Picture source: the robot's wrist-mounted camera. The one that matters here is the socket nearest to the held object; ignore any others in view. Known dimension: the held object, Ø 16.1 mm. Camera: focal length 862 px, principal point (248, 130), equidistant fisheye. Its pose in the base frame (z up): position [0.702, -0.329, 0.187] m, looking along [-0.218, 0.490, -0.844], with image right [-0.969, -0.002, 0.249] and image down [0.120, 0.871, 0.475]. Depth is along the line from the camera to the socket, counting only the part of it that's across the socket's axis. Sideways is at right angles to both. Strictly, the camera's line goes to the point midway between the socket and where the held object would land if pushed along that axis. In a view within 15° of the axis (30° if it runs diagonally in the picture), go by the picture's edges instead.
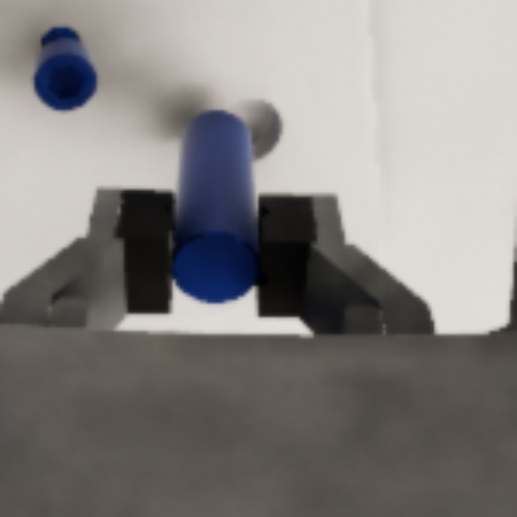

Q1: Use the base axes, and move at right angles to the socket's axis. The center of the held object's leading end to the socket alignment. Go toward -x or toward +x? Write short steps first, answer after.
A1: Move to the right ≈ 7.4 mm, along [-0.93, -0.37, 0.00]
Move further from the camera ≈ 5.9 mm, along [-0.37, 0.93, 0.00]
x: 7.4 × -0.93 + 5.9 × -0.37 = -9.1 mm
Final answer: -x
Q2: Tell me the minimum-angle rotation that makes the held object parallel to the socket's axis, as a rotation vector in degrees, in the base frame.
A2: [-2, -13, 0]
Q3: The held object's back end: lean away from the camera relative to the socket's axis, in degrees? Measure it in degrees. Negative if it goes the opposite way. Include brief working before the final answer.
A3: Leading end at (216, 141)
30 mm back along its center line: (215, 212)
If it were straight, that would be at (249, 214)
The difference has a component of 14.1 px nearer to the camera
At about 4.05 px/mm, that's 14.1 / 4.05 = 3.5 mm
Its back end leans asin(3.5 / 30) = 7° that way, so its leading end points further from the camera
Final answer: -7
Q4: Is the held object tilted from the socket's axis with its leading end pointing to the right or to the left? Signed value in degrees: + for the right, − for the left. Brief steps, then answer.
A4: Leading end at (216, 141)
30 mm back along its center line: (215, 212)
If it were straight, that would be at (249, 214)
The difference has a component of 29.0 px to the left
At about 5.06 px/mm, that's 29.0 / 5.06 = 5.7 mm
Its back end leans asin(5.7 / 30) = 11° that way, so its leading end points to the right
Final answer: 11
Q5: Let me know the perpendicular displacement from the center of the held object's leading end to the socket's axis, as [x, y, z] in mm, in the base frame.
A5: [-9.0, 2.8, 0.0]
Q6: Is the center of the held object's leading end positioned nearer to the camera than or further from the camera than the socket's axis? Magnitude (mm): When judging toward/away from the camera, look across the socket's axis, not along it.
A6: Nearer, 5.9 mm
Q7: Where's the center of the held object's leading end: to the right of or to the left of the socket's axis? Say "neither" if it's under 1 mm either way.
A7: Left
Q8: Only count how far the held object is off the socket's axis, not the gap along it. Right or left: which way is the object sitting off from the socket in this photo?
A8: left
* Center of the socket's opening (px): (247, 132)
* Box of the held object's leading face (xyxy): [180, 109, 251, 171]
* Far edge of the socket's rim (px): (259, 159)
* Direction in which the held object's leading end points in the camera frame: [-0.03, -0.46, 0.89]
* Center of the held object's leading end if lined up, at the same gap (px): (254, 146)
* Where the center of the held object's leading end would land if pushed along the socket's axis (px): (209, 126)
